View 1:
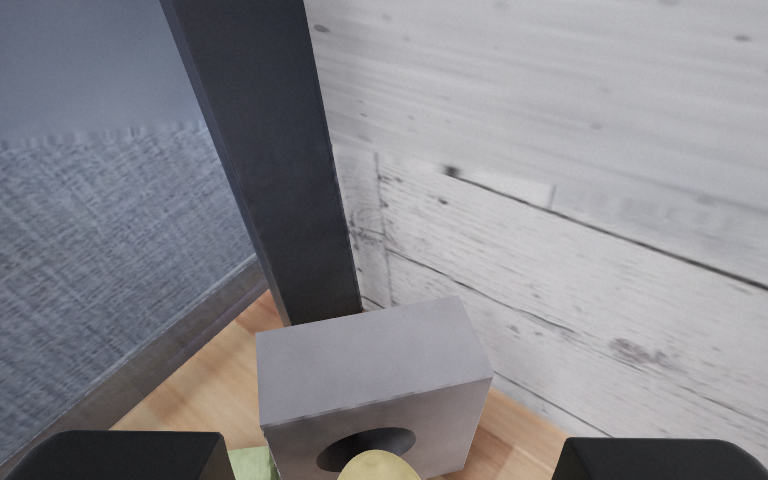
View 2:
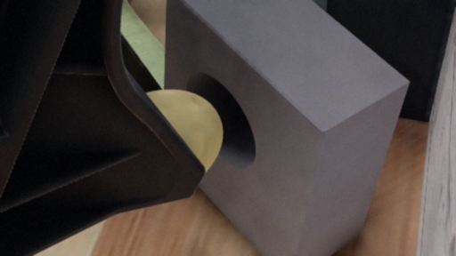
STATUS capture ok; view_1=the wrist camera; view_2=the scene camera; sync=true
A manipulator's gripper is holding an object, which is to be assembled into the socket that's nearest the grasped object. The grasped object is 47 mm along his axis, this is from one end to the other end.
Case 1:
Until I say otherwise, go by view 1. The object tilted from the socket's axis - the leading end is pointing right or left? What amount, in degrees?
Left, 1°
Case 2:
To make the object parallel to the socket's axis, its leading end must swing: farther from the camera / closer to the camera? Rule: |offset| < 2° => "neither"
Closer
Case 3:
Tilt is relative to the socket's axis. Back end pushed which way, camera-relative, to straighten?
Away from the camera.
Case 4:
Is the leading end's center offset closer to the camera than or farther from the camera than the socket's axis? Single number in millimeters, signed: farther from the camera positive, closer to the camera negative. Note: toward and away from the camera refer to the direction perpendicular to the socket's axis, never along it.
-4.0
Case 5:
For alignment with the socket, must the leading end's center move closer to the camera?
No
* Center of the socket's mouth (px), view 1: [367, 451]
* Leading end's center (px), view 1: [367, 453]
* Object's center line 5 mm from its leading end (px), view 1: [370, 468]
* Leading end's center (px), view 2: [214, 115]
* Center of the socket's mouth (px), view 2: [219, 120]
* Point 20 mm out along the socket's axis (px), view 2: [169, 148]
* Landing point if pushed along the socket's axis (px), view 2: [220, 112]
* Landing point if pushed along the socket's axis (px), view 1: [366, 446]
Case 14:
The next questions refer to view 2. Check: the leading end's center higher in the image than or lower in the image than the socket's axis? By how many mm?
Higher, 2.5 mm
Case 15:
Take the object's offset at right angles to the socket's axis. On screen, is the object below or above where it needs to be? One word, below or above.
above
